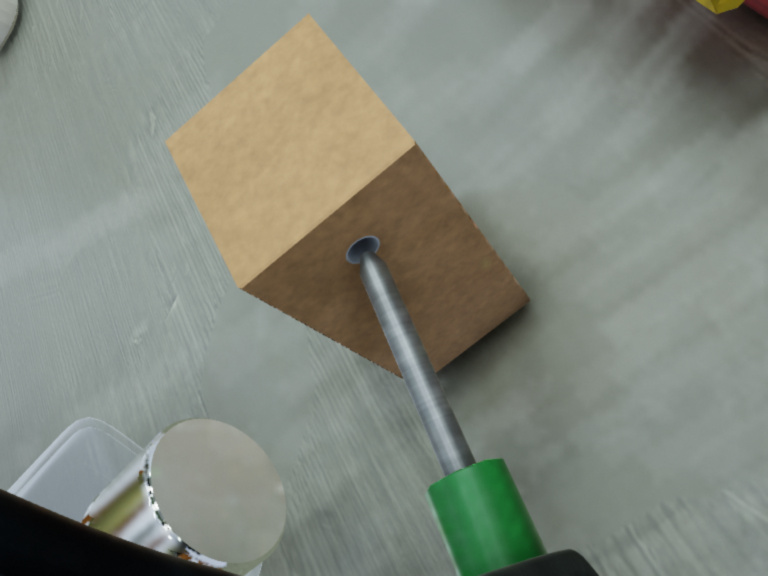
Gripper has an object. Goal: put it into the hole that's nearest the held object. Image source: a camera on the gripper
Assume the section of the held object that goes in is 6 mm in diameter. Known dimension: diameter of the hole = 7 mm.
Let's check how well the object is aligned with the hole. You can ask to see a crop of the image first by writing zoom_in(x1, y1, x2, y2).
zoom_in(290, 190, 460, 360)
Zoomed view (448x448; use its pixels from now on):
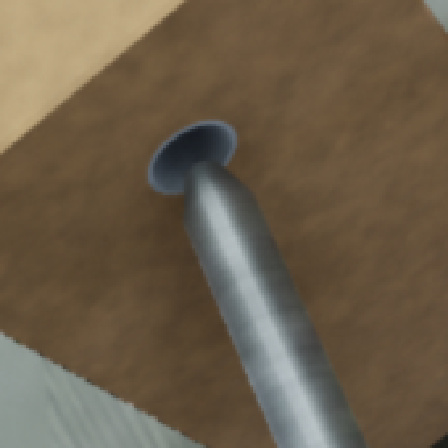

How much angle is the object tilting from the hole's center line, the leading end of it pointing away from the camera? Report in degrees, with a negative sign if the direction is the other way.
-5.0

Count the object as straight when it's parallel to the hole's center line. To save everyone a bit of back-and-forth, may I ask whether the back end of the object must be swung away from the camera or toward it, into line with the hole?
Toward

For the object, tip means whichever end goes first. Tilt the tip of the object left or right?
Left

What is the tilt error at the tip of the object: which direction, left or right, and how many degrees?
Right, 8.9°

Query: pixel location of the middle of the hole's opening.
x=192, y=158

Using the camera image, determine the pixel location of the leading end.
x=201, y=169

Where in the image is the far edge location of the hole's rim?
x=206, y=179

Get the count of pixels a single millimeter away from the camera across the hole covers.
7.4

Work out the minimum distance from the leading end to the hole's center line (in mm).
0 mm
